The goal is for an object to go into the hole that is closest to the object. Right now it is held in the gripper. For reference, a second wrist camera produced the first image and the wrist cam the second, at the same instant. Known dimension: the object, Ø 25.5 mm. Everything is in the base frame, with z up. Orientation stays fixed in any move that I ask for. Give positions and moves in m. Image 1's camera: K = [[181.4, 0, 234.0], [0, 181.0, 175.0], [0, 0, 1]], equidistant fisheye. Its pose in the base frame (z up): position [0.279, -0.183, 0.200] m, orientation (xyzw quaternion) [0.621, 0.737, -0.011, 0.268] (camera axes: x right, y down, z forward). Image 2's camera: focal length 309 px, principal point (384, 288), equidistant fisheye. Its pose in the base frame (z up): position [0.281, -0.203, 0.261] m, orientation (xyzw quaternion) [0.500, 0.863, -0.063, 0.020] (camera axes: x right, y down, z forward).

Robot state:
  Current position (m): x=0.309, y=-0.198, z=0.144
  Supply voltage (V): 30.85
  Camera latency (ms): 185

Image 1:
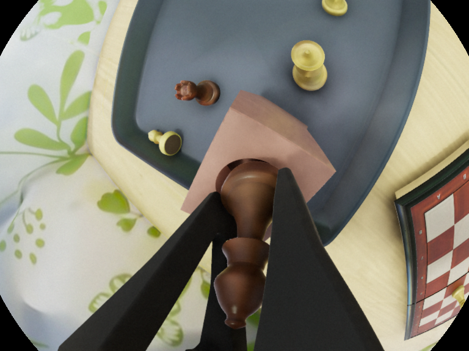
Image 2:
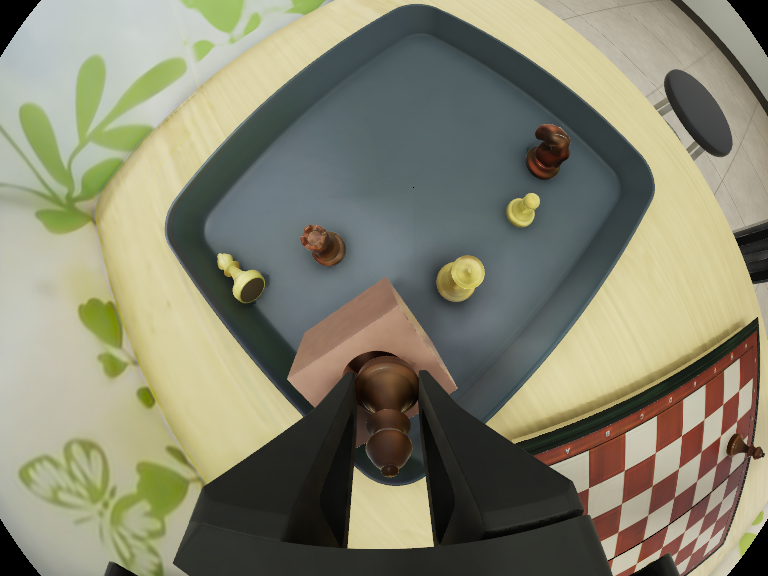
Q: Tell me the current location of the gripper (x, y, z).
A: x=0.309, y=-0.198, z=0.144
